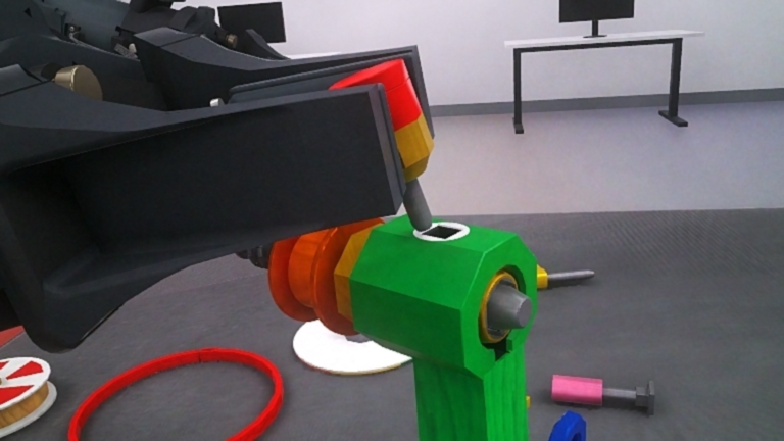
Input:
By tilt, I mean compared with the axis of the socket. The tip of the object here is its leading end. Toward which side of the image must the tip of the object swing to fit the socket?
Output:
Left
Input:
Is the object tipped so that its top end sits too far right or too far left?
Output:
left
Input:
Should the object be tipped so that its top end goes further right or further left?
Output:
right
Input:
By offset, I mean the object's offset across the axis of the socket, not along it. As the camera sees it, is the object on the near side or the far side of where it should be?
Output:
the near side
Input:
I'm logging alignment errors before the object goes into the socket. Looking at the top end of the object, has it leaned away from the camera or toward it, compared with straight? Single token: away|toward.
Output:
toward
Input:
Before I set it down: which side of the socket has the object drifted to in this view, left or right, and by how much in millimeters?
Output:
Left, 4 millimeters
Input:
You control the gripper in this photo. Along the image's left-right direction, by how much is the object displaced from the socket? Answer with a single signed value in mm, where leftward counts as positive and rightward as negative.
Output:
+4 mm
